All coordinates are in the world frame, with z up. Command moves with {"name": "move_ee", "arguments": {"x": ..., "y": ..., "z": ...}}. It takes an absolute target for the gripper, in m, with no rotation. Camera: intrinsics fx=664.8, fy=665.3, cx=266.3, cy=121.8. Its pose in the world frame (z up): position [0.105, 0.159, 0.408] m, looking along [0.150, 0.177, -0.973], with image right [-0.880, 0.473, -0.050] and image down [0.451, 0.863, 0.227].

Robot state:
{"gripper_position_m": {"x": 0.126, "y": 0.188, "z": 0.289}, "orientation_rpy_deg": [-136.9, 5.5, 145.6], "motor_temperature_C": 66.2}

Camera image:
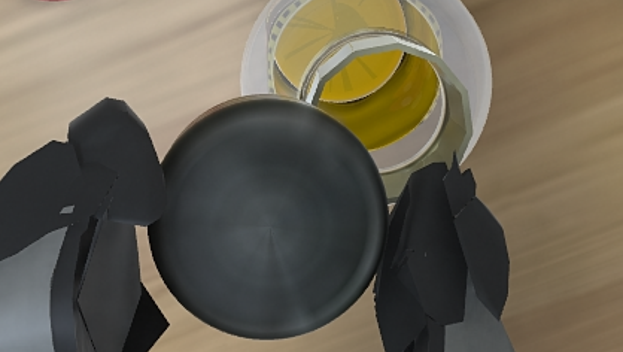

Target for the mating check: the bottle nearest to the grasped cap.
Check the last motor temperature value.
66.2 C
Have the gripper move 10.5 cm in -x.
{"name": "move_ee", "arguments": {"x": 0.021, "y": 0.188, "z": 0.289}}
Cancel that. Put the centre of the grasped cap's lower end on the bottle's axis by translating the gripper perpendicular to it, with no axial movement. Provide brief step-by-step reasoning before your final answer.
Now at {"x": 0.126, "y": 0.188, "z": 0.289}
Move by {"x": -0.028, "y": 0.003, "z": 0.000}
x: 0.126 - 0.028 = 0.098
y: 0.188 + 0.003 = 0.191
z: 0.289 + 0.000 = 0.289
So: {"name": "move_ee", "arguments": {"x": 0.098, "y": 0.191, "z": 0.289}}
